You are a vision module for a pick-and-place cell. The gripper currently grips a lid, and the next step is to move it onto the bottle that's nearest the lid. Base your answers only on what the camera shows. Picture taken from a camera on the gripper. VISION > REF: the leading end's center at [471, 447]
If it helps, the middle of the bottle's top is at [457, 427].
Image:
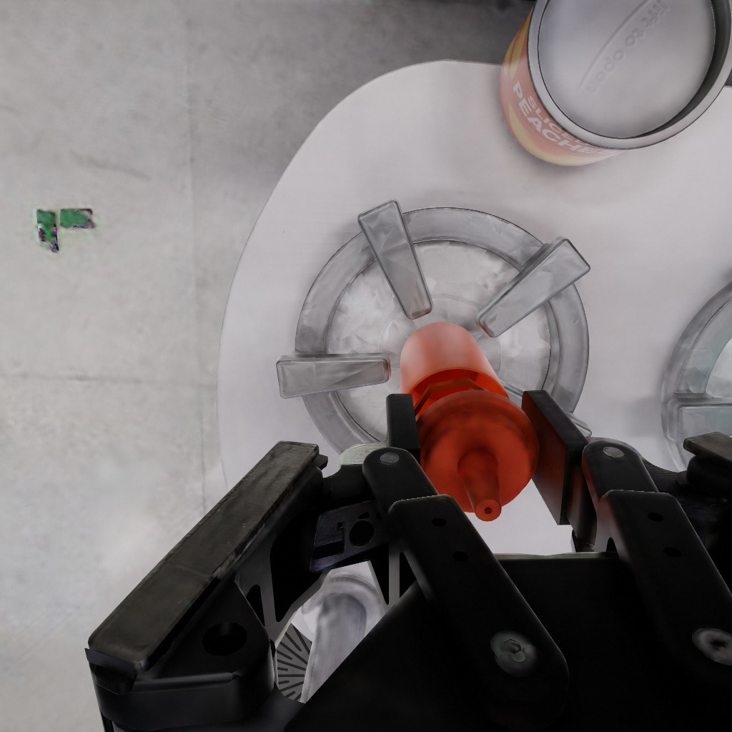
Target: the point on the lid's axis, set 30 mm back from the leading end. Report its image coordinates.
[492, 505]
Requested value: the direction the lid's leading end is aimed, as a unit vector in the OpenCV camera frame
[0.01, -0.32, 0.95]
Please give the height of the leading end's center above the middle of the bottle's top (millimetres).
11.5 mm
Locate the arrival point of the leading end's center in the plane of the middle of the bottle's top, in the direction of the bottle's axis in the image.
[466, 432]
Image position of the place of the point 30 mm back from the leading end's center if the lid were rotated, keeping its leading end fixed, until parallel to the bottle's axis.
[488, 496]
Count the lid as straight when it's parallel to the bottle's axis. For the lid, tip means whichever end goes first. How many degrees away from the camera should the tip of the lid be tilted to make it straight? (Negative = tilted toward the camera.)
5°
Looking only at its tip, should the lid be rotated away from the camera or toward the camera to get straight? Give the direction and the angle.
Away from the camera, 5°
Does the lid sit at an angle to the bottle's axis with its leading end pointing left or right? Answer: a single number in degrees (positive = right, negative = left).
0
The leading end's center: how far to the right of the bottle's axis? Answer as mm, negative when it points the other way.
1.9
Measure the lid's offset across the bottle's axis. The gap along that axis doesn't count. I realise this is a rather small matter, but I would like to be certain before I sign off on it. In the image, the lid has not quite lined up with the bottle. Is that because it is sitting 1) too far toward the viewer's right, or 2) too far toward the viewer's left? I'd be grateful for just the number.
1
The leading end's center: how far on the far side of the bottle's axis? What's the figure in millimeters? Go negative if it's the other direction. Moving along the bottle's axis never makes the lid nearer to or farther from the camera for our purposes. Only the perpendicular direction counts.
2.5
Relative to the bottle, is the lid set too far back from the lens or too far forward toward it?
Too far back from the lens, 2.5 mm.
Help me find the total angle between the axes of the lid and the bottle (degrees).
5 degrees
